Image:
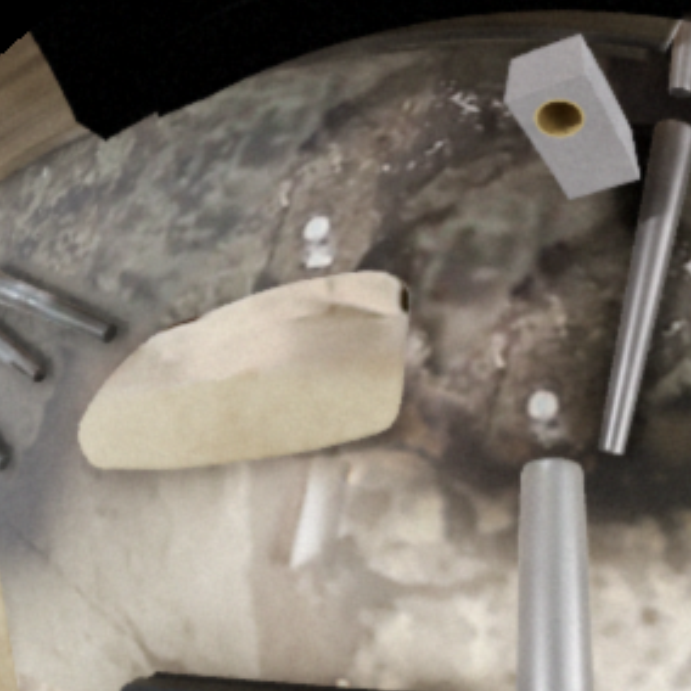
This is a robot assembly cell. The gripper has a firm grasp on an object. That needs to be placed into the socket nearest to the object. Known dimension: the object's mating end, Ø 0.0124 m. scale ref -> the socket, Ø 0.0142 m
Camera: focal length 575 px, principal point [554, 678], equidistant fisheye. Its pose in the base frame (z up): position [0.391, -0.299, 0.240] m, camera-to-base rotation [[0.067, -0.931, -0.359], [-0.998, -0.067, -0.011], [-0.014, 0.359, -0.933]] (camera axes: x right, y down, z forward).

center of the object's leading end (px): [551, 467]
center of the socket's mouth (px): [559, 118]
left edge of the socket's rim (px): [536, 118]
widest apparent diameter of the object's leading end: 62 px
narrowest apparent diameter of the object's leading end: 24 px
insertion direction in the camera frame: [0.00, -0.99, 0.12]
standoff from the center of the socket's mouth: 142.3 mm
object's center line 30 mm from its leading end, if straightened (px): [551, 640]
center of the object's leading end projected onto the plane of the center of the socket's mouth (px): [554, 95]
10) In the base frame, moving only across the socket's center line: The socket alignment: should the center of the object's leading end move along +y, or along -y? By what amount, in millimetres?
-y, 1.8 mm
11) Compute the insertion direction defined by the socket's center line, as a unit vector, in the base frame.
[0.88, 0.06, -0.47]
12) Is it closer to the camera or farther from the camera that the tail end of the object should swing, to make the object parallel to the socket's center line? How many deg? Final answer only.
closer, 4.9°
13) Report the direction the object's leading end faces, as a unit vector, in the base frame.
[0.92, 0.08, -0.39]
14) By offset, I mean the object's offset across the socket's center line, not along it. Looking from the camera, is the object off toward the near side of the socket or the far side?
Near side
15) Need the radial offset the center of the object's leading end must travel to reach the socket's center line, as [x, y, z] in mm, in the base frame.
[-4.2, -1.8, -8.2]
